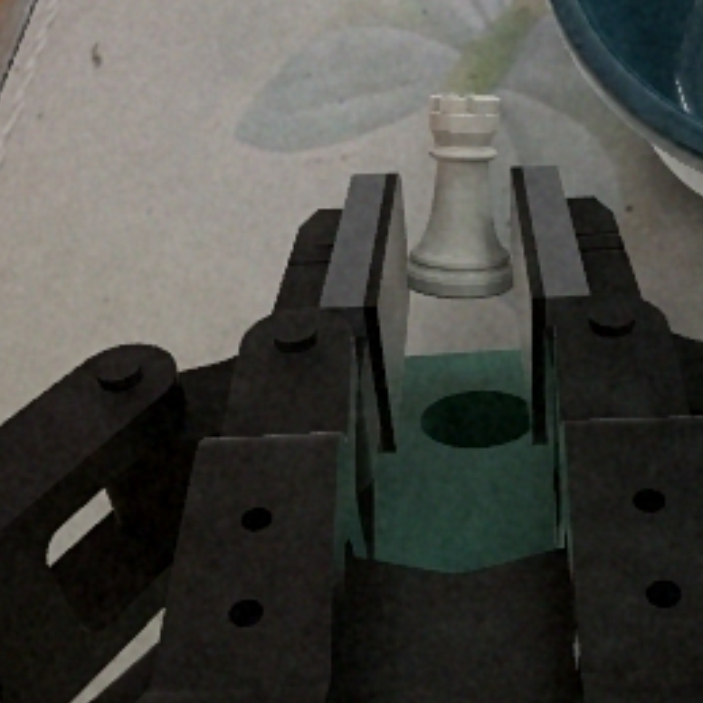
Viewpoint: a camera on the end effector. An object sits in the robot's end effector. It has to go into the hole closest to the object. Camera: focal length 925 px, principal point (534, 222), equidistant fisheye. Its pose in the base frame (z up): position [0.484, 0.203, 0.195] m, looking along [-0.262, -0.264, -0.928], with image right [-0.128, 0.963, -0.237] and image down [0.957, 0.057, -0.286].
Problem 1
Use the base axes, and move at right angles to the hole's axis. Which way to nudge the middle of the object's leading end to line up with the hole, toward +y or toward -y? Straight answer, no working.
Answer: +y
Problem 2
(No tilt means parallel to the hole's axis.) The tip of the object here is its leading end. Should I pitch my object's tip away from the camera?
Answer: Yes.
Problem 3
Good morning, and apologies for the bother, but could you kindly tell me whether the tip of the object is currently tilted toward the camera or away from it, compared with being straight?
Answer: Toward
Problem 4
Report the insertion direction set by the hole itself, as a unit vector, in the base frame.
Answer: [0.83, 0.00, -0.56]
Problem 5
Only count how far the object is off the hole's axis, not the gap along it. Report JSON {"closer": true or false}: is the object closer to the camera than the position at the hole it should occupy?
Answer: {"closer": false}
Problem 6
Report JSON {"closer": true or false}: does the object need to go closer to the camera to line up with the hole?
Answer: {"closer": true}
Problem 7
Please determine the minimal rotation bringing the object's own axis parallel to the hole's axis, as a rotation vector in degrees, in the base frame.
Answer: [1, 7, 2]
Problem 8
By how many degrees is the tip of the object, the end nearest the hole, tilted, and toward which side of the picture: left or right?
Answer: 5° to the left
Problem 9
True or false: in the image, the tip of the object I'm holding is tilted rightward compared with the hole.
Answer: False
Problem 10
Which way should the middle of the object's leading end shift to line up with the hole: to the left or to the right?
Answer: Right
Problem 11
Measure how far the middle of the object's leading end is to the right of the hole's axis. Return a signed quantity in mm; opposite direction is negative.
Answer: -2
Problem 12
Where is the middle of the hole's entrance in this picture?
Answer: (478, 417)
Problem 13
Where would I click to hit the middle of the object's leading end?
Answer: (459, 285)
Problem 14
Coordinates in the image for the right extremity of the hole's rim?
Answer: (536, 414)
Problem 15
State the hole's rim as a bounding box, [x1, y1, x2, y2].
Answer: [419, 390, 536, 448]
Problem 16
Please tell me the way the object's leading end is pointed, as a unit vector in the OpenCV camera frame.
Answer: [-0.05, 0.98, 0.21]
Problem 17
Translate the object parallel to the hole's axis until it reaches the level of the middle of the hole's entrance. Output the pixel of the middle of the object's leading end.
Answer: (467, 411)
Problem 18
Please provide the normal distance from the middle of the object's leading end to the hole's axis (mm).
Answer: 3
